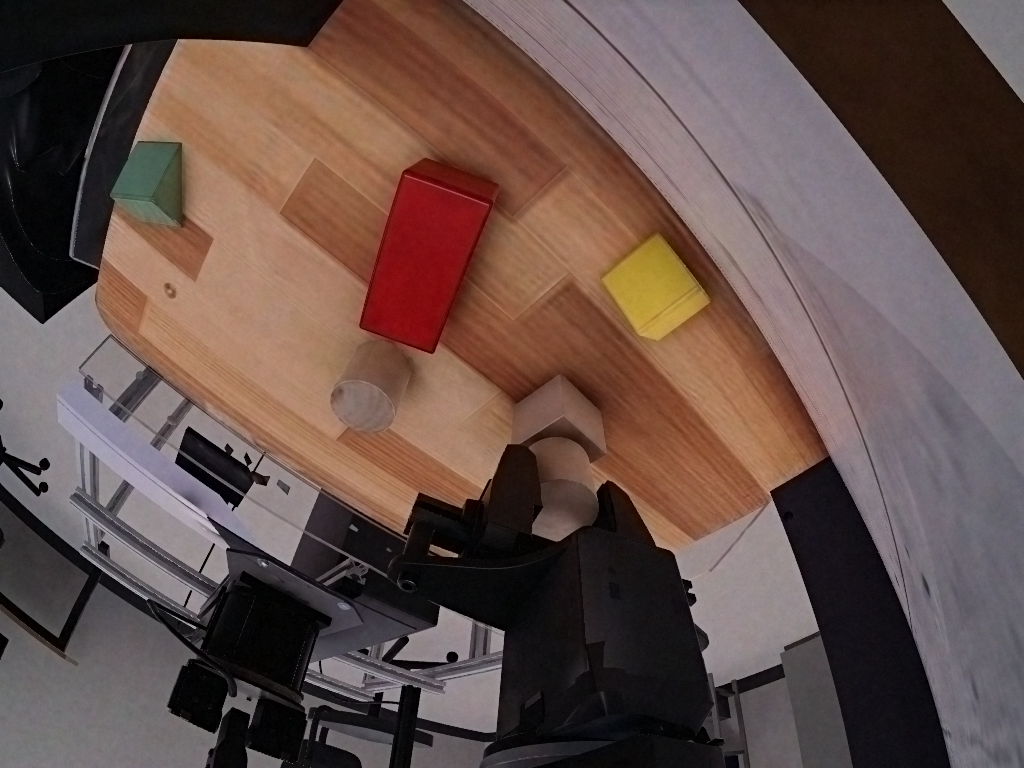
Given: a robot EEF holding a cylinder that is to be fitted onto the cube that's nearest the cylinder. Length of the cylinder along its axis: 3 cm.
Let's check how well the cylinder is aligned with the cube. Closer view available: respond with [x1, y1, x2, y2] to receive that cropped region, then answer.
[450, 360, 630, 540]
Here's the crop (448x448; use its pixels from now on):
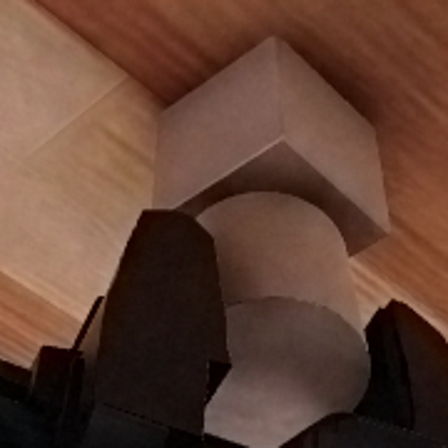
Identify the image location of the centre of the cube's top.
(271, 230)
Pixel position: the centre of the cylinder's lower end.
(260, 266)
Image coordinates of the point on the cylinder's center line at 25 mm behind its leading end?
(269, 358)
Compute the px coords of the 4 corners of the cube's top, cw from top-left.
(147, 223), (283, 136), (393, 235), (261, 310)
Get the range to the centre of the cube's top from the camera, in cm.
19.1 cm
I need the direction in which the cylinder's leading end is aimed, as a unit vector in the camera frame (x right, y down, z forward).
[0.03, -0.39, 0.92]
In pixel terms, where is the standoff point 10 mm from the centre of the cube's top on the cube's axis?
(273, 274)
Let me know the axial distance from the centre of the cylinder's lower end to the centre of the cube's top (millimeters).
7 mm
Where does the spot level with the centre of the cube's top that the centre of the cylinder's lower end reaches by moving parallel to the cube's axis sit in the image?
(259, 238)
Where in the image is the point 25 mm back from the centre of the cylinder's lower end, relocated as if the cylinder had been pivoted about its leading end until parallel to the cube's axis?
(263, 387)
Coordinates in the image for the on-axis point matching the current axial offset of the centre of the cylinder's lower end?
(273, 258)
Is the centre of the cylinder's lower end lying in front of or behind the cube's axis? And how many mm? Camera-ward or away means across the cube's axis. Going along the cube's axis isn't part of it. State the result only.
behind, 2 mm
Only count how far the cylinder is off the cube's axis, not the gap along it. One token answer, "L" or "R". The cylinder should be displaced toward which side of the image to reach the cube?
R
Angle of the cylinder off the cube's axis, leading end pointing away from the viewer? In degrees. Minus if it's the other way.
14
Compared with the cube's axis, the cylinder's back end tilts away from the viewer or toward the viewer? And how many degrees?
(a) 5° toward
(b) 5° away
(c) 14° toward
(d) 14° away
c
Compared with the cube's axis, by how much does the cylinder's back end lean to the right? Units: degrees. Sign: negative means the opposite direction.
2
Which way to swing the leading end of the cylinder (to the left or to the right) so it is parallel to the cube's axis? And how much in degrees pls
right, 2°
